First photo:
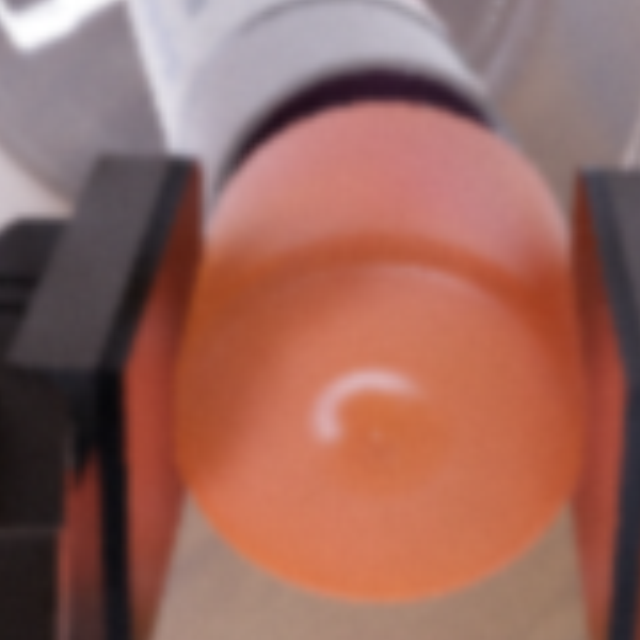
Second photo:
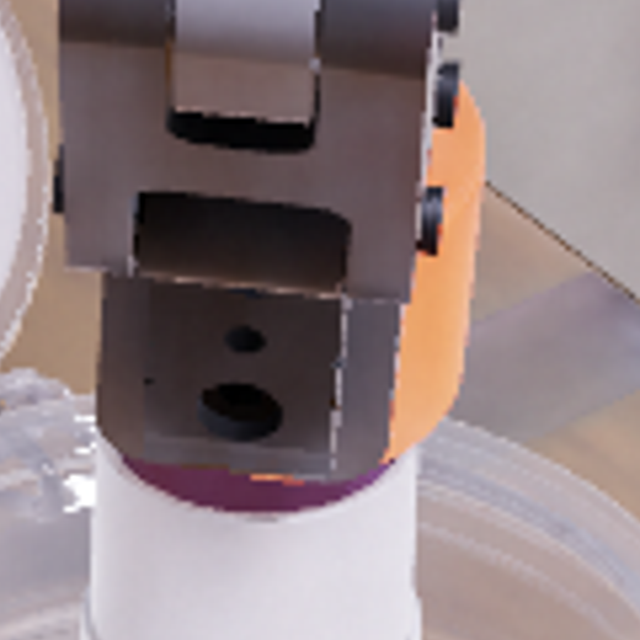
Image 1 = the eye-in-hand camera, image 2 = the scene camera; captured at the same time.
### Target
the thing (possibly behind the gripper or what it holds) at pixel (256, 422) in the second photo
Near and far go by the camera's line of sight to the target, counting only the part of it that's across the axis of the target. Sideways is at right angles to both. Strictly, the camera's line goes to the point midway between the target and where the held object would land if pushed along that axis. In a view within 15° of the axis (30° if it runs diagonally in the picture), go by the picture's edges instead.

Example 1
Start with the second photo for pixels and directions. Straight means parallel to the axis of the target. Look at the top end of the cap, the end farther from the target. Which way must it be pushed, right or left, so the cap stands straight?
Left
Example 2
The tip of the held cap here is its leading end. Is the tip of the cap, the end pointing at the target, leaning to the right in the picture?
No
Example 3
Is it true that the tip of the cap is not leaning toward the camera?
Yes
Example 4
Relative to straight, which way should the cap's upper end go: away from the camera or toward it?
Its upper end should go away from the camera.
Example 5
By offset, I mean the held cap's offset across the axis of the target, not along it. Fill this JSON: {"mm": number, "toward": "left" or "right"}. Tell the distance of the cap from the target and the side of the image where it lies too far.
{"mm": 2.1, "toward": "right"}
